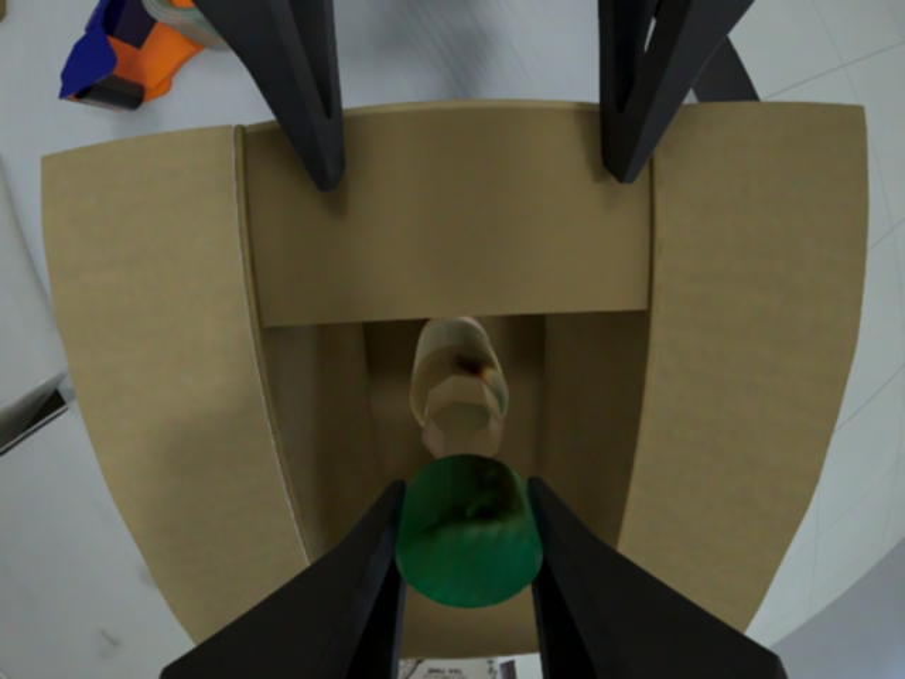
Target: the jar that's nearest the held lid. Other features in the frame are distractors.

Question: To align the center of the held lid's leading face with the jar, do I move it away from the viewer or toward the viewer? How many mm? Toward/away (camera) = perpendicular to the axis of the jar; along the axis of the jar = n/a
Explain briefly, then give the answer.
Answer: Leading end at [466, 506], jar at [462, 434]
Gap along the axis ≈ 33.0 mm
Pushed straight on, it lands at [462, 442]
Its miss has a component of 8.7 px away from the viewer
Scale that way ≈ 2.69 px/mm
Offset = 8.7 / 2.69 = 3.2 mm
So: 3.2 mm toward
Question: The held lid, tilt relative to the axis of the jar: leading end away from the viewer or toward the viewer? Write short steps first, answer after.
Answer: If it were straight, the held lid would be seen about 39° from end-on
It's seen about 35° from end-on
Its tail end leans 39 - 35 = 4° toward the viewer, so its leading end points away from the viewer
So: away
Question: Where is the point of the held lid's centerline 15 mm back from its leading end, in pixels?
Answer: [467, 543]
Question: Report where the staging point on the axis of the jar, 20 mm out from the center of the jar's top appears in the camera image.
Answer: [465, 468]
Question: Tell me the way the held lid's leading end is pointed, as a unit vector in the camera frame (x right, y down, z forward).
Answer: [0.02, -0.23, 0.97]
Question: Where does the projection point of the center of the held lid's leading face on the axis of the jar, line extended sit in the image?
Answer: [467, 496]
